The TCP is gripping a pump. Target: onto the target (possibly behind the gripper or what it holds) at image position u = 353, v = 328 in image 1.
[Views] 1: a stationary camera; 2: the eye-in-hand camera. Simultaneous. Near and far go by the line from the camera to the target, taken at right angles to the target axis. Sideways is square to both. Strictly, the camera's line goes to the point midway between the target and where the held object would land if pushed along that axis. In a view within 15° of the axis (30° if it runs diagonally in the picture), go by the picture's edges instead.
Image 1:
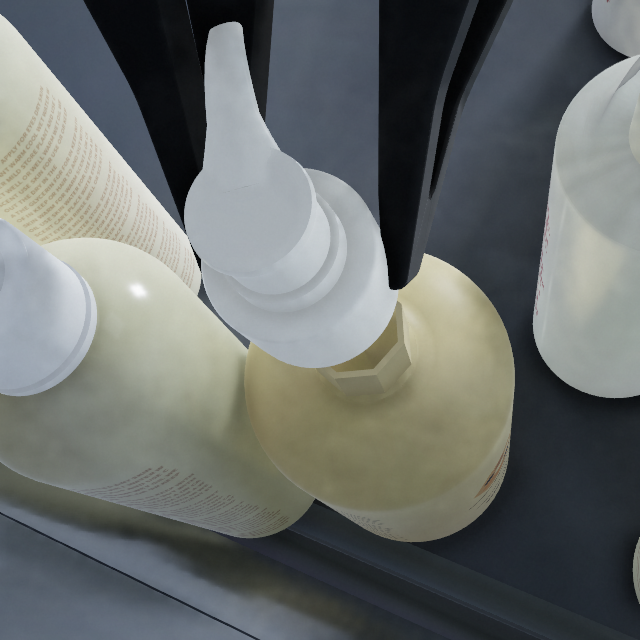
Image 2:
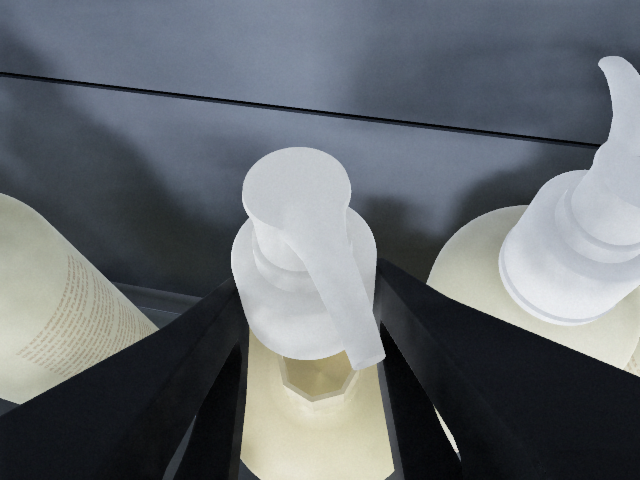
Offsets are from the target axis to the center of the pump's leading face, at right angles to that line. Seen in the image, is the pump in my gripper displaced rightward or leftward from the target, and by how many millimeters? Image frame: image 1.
Leftward, 3 mm
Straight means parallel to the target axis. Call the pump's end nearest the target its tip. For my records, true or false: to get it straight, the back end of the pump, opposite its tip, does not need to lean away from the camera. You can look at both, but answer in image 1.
False
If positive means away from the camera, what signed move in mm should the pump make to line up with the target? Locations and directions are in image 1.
+4 mm
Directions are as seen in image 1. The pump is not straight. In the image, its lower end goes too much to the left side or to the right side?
right
